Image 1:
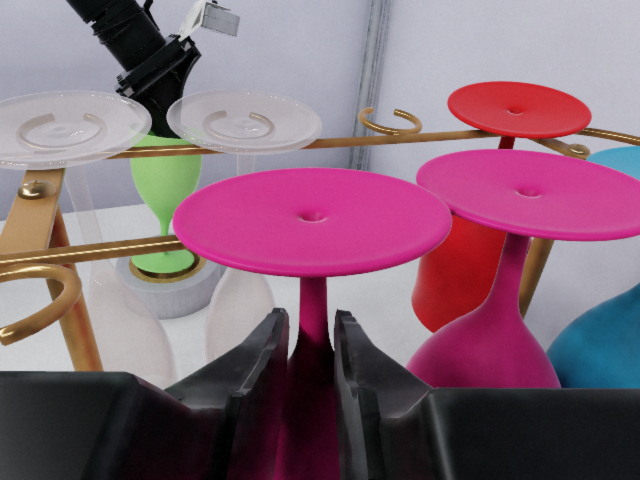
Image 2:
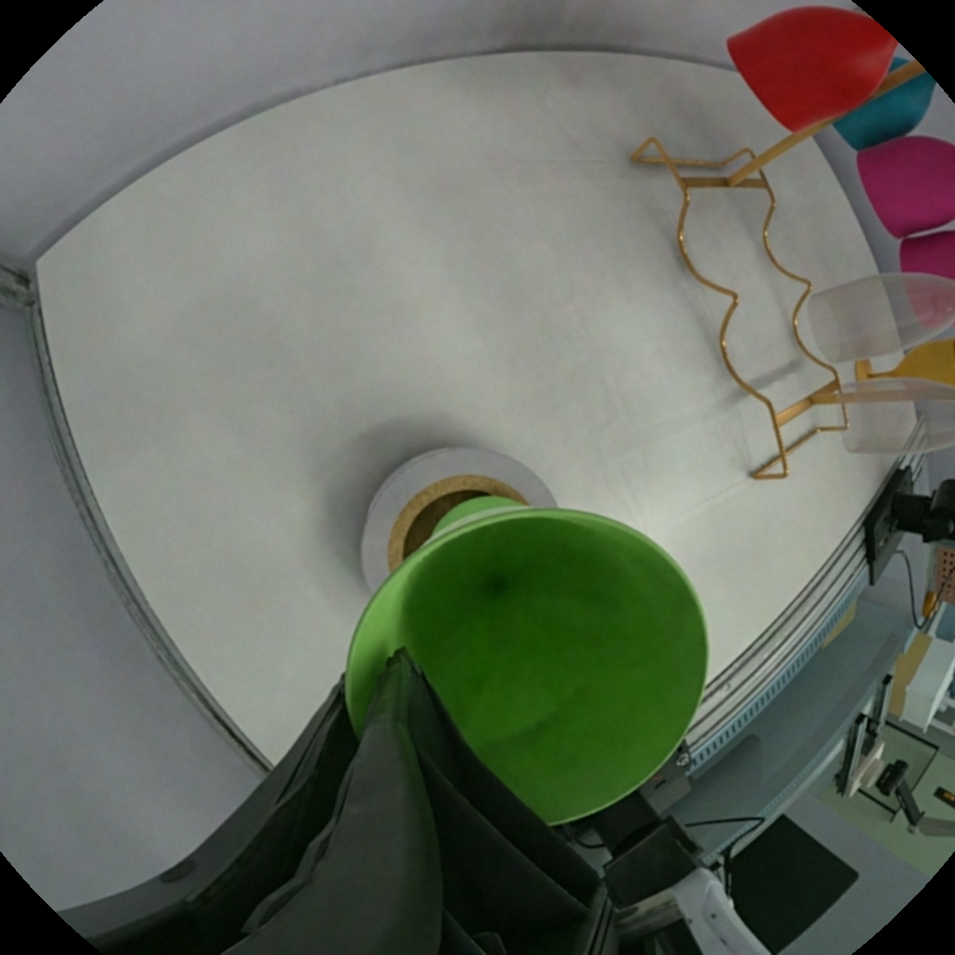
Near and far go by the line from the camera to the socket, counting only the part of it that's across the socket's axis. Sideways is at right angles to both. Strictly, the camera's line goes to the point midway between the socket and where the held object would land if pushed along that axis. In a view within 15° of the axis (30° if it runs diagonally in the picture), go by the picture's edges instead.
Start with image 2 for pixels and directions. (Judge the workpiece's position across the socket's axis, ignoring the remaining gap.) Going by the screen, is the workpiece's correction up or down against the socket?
The correction is up on the screen.
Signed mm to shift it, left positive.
11.6 mm
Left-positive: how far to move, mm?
11.6 mm
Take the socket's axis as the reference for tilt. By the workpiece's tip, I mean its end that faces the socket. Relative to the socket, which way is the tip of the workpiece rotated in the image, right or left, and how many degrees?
Right, 11 degrees
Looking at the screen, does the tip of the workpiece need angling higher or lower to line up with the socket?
Higher
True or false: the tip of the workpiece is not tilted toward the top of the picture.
True
